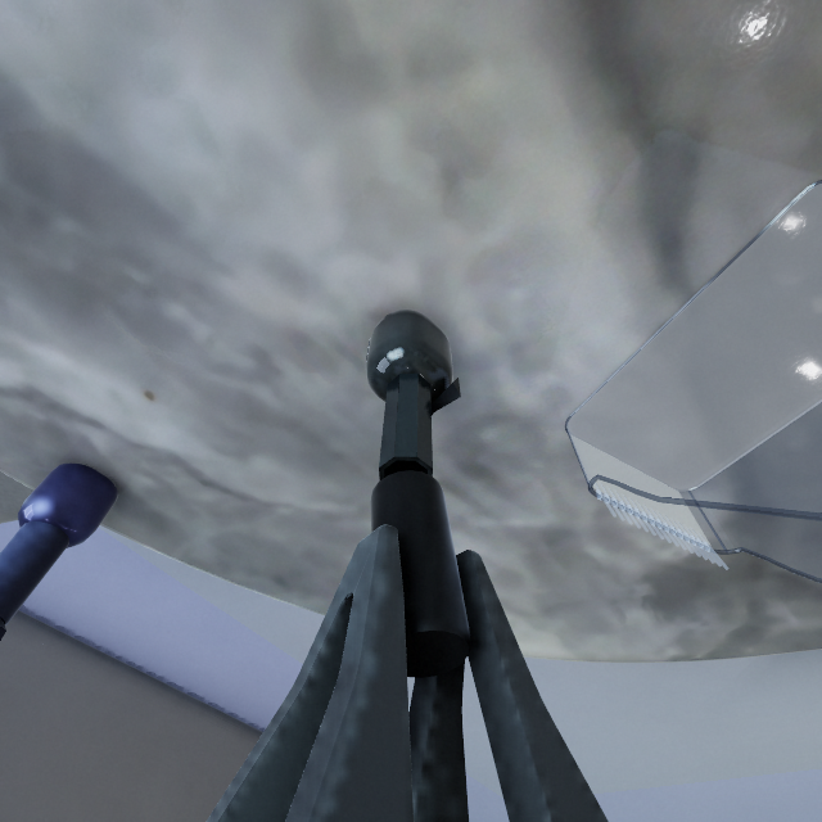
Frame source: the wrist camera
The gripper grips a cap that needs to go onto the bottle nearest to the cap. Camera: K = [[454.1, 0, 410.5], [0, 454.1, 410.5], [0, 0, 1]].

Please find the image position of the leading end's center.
(407,498)

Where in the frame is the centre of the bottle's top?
(405,476)

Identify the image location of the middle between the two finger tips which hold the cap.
(419,544)

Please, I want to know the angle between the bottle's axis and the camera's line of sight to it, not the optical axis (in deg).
46°

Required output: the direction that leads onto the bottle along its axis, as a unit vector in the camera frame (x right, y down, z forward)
[0.02, -0.61, 0.79]

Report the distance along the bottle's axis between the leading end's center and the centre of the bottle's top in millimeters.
4 mm

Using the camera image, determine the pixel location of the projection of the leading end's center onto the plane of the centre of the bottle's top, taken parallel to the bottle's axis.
(407,487)

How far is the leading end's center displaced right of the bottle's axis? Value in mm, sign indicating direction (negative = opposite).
1

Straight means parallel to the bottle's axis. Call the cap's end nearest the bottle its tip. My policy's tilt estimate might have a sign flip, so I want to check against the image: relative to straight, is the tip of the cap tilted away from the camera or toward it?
The tip is tilted away from the camera.

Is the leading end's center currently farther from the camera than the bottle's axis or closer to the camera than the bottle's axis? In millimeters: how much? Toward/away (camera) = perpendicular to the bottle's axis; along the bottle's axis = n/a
Farther, 5 mm

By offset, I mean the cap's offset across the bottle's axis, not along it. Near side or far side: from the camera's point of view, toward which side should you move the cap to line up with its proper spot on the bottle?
Near side

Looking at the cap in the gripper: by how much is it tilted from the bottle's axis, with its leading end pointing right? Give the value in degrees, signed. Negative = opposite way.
-6

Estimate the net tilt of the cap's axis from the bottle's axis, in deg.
8°
